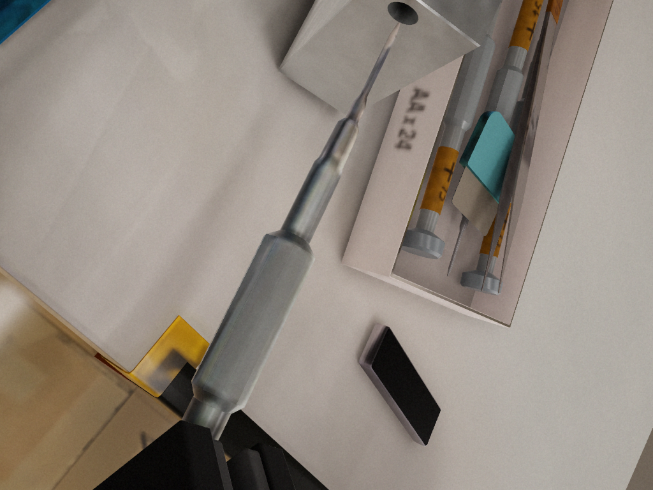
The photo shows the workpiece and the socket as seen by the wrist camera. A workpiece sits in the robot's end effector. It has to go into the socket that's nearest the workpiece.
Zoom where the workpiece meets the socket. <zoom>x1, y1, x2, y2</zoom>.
<zoom>280, 0, 460, 180</zoom>
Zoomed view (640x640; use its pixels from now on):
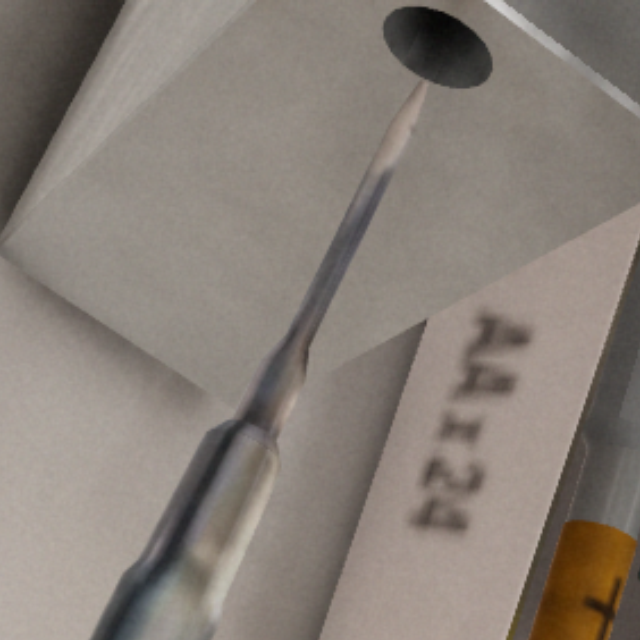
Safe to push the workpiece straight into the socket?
Not yet. Move the workpiece 1.8 mm toward the camera. Then slide it straight in.
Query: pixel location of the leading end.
(423, 83)
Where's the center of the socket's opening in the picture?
(437, 48)
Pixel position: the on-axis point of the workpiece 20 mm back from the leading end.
(288, 359)
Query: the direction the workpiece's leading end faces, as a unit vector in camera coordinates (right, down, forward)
[0.42, -0.89, 0.20]
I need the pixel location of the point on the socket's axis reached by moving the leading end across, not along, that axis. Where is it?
(428, 66)
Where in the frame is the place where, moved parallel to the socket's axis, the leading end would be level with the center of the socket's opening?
(432, 65)
